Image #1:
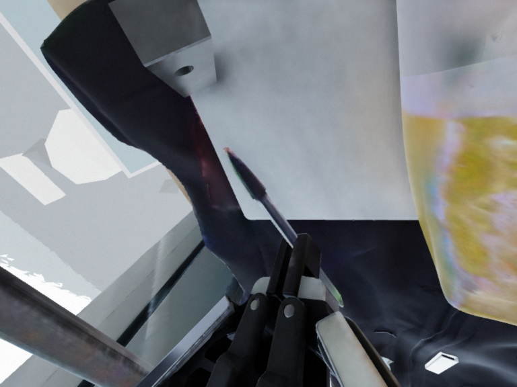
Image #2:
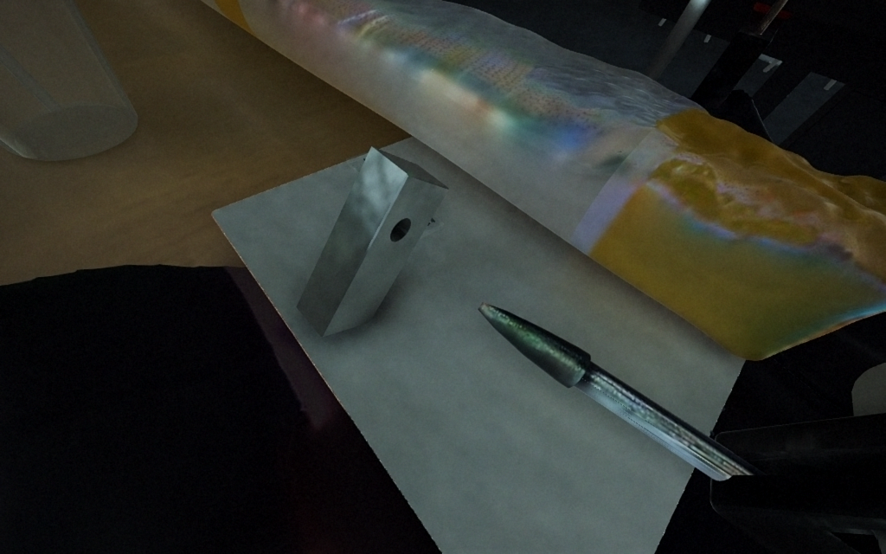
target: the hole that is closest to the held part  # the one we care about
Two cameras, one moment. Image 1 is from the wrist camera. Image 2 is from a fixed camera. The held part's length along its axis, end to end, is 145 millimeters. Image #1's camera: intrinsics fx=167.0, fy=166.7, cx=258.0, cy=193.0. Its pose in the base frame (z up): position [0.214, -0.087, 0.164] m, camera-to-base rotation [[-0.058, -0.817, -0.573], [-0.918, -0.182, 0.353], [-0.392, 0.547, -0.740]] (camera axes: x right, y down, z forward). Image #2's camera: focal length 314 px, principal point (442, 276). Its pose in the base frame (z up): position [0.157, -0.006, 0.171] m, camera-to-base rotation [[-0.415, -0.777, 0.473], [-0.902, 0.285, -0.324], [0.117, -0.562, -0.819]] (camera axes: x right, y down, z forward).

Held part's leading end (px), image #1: (224, 147)
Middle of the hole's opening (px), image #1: (184, 71)
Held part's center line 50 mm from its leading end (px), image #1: (279, 219)
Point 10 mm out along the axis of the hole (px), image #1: (197, 98)
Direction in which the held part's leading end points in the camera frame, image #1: [-0.57, -0.75, -0.34]
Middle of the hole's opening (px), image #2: (400, 230)
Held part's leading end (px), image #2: (480, 305)
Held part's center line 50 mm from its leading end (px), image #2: (656, 419)
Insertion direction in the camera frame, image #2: [-0.71, -0.63, 0.33]
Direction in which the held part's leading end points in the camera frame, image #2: [-0.83, -0.53, 0.17]
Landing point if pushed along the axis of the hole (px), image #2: (400, 235)
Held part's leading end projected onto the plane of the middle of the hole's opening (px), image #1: (187, 71)
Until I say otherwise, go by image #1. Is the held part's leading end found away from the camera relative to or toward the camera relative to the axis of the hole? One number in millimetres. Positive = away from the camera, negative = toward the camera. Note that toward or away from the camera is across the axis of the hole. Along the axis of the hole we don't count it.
+1.7
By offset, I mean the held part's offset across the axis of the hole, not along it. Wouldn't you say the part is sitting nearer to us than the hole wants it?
No
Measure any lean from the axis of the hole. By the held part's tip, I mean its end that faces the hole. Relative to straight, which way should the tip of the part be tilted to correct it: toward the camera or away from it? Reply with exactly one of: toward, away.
toward
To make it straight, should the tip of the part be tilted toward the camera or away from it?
The tip should be tilted 5° toward the camera.
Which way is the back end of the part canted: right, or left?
It's canted right.
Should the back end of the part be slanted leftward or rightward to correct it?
It should be slanted leftward.
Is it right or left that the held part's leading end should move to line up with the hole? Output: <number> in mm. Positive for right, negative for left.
-1.1
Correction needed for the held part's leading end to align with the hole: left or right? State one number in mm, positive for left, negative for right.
+1.1
